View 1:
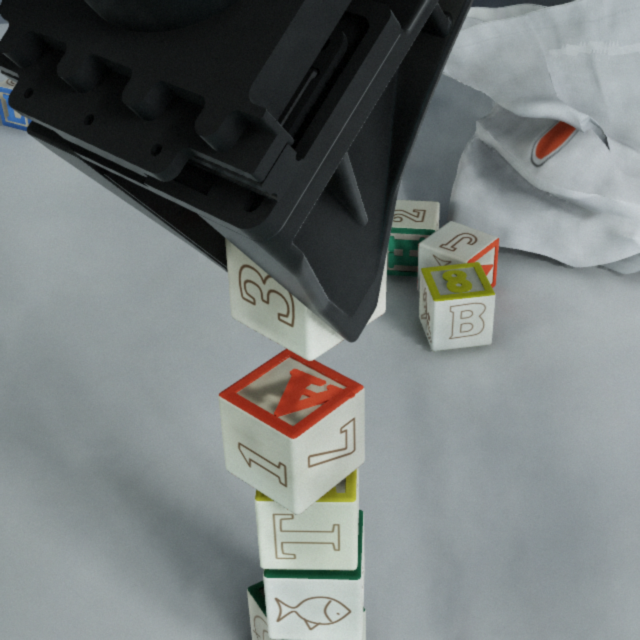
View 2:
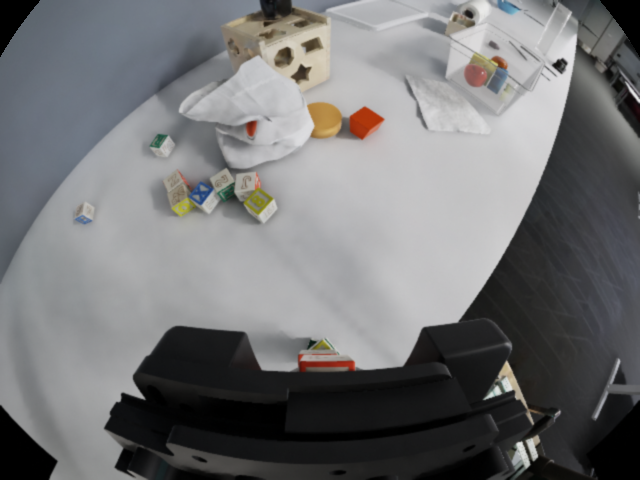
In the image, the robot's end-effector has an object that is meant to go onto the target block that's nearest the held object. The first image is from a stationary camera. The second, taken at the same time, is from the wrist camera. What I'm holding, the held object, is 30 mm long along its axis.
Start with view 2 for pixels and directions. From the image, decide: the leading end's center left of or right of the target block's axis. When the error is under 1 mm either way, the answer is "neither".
Right
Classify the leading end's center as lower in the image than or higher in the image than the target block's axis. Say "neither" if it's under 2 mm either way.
Higher
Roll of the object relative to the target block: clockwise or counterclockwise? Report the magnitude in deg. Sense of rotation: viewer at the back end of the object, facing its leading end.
Clockwise, 0.8 degrees
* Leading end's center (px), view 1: (308, 316)
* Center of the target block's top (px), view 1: (291, 389)
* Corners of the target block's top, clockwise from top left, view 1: (215, 393), (289, 344), (367, 385), (293, 440)
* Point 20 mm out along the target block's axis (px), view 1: (288, 332)
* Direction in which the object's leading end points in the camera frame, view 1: [0.02, 0.81, 0.58]
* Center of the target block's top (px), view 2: (318, 373)
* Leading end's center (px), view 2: (325, 376)
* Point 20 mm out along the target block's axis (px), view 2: (317, 378)
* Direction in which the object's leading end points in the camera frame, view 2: [0.00, 0.32, 0.95]
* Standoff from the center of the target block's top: 26 mm
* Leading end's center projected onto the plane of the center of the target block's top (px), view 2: (325, 369)
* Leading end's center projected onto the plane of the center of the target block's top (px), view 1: (311, 392)
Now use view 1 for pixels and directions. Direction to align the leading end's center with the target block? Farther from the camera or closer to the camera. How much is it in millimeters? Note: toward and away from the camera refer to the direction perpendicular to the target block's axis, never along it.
Farther, 2 mm
